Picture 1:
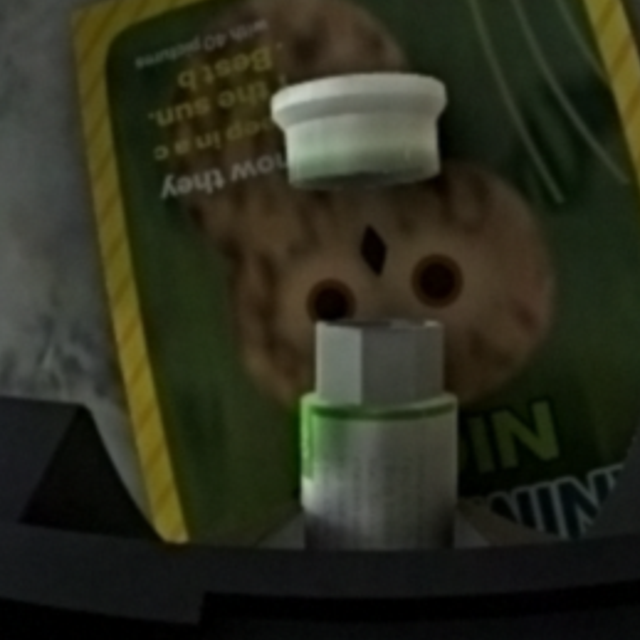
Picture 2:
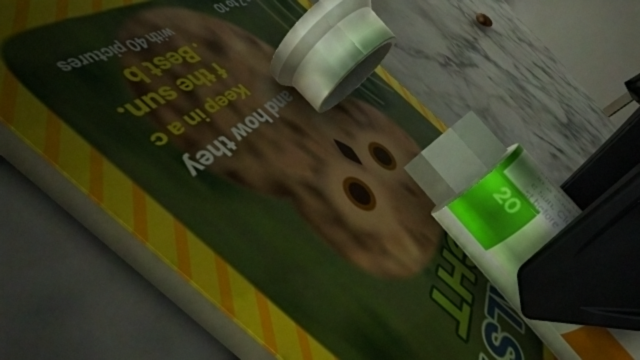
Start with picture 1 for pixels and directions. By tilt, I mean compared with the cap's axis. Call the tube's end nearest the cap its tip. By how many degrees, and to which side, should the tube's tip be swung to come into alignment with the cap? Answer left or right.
4 degrees, left
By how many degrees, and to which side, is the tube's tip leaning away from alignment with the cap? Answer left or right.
4 degrees, right
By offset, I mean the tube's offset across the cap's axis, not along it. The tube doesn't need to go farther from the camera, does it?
Yes, it does.
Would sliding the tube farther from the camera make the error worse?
No
